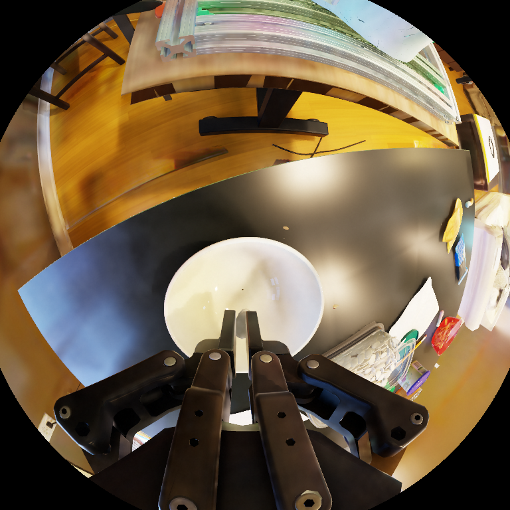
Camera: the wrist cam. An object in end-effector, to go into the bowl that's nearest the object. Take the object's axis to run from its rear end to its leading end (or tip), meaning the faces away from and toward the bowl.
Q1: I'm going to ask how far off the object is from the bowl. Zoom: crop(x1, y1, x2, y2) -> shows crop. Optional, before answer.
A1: crop(80, 130, 390, 440)
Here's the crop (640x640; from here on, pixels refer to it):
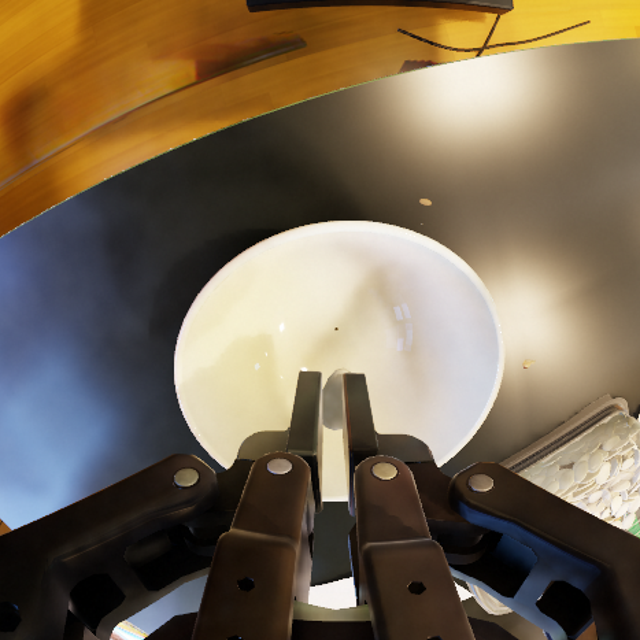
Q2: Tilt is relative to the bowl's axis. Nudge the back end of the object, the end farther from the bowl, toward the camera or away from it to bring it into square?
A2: Away from it
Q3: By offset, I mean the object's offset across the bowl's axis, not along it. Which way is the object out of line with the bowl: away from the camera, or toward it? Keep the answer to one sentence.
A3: It is out of line toward the camera.
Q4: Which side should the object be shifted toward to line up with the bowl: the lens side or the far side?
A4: the far side
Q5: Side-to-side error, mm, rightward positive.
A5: -3 mm
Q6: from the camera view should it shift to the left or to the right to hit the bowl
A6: to the right
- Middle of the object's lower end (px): x=337, y=398
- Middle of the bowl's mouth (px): x=347, y=394
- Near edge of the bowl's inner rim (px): x=317, y=234
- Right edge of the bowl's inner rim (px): x=499, y=358
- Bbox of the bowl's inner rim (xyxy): [181, 232, 499, 498]
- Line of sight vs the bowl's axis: 37°
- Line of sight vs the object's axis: 22°
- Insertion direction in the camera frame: [-0.16, -0.28, 0.95]
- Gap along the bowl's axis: 8 mm
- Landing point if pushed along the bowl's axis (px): x=335, y=384
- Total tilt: 16°
